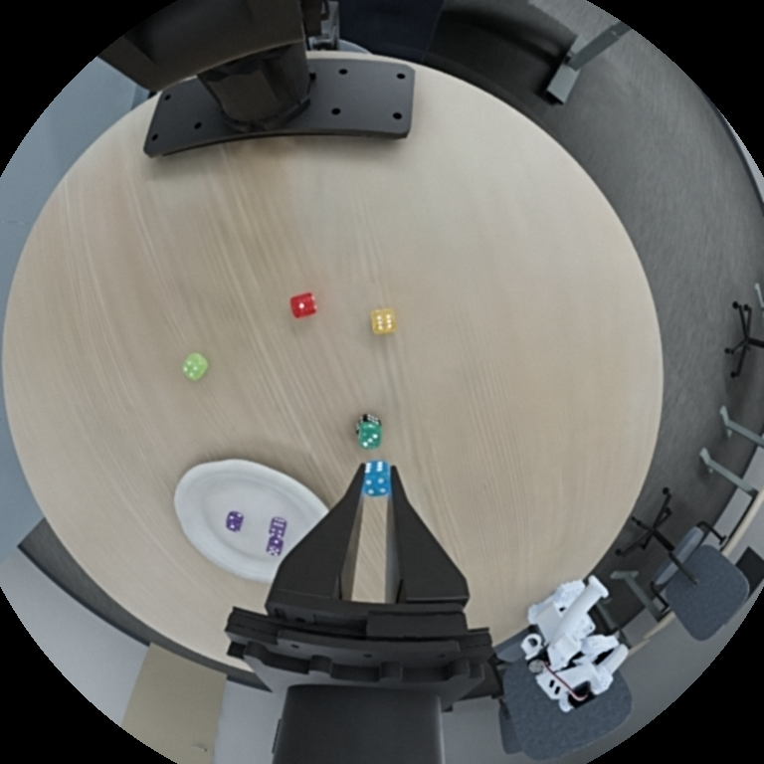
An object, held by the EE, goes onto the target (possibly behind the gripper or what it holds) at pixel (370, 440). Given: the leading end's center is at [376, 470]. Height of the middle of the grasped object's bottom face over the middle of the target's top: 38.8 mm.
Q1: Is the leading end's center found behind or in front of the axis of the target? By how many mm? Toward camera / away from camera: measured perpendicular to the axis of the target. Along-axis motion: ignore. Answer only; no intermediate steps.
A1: In front, 2.1 mm
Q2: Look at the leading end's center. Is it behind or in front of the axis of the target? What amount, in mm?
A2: In front, 2.1 mm
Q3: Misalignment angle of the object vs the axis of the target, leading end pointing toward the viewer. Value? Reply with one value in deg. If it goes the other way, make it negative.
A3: -1
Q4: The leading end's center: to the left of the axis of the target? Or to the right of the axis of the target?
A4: Right
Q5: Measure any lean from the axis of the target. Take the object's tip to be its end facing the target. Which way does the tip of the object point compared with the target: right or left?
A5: Right
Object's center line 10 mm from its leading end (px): [376, 481]
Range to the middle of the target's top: 19.4 cm
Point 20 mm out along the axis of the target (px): [372, 456]
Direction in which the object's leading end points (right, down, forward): [0.03, -0.29, 0.96]
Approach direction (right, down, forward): [-0.09, -0.29, 0.95]
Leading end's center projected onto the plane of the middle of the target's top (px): [372, 437]
